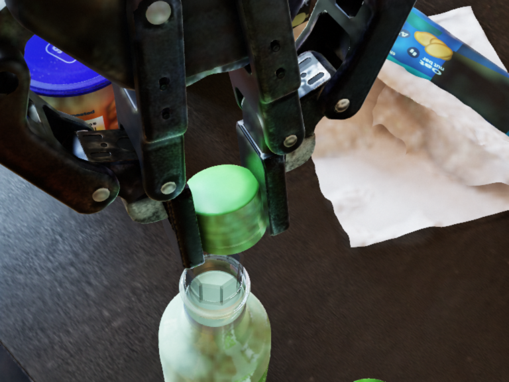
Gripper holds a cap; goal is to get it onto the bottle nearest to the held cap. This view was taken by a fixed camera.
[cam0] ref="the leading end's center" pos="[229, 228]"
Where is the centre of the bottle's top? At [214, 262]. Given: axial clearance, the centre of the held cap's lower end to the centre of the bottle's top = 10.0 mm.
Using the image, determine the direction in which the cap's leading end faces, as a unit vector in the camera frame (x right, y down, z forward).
[0.15, 0.76, 0.64]

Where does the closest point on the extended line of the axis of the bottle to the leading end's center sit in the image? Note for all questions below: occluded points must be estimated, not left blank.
[214, 248]

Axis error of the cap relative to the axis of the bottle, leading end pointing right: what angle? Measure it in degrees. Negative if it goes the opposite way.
11

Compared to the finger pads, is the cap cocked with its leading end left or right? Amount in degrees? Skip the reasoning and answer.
right, 1°

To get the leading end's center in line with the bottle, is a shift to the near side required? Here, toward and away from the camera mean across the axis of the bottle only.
yes

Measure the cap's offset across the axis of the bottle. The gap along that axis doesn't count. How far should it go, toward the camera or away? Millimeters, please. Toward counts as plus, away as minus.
+7.9 mm

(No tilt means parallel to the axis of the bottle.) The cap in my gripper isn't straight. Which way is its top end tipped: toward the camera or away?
Away from the camera.

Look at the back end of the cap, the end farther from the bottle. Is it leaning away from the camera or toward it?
Away

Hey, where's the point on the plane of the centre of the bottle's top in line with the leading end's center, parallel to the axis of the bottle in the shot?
[228, 242]

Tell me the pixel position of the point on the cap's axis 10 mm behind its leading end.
[223, 206]
